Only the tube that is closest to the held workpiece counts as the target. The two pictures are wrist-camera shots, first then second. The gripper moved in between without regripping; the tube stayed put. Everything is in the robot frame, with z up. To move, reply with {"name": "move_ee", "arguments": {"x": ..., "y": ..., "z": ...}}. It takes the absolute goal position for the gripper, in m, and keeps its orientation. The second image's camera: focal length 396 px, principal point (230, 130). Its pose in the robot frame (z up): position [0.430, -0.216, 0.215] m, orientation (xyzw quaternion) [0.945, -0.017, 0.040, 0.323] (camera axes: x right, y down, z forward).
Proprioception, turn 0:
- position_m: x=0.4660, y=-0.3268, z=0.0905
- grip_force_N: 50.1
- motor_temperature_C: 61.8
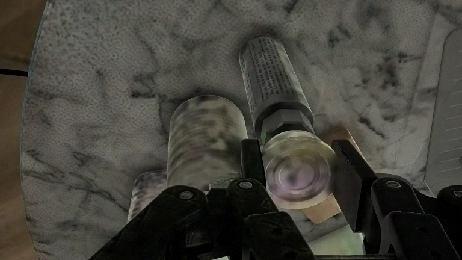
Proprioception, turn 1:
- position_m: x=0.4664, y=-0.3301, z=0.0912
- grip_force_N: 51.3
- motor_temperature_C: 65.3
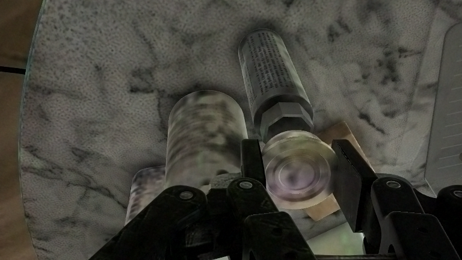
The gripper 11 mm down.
{"name": "move_ee", "arguments": {"x": 0.4664, "y": -0.3301, "z": 0.0802}}
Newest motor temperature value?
65.3 C
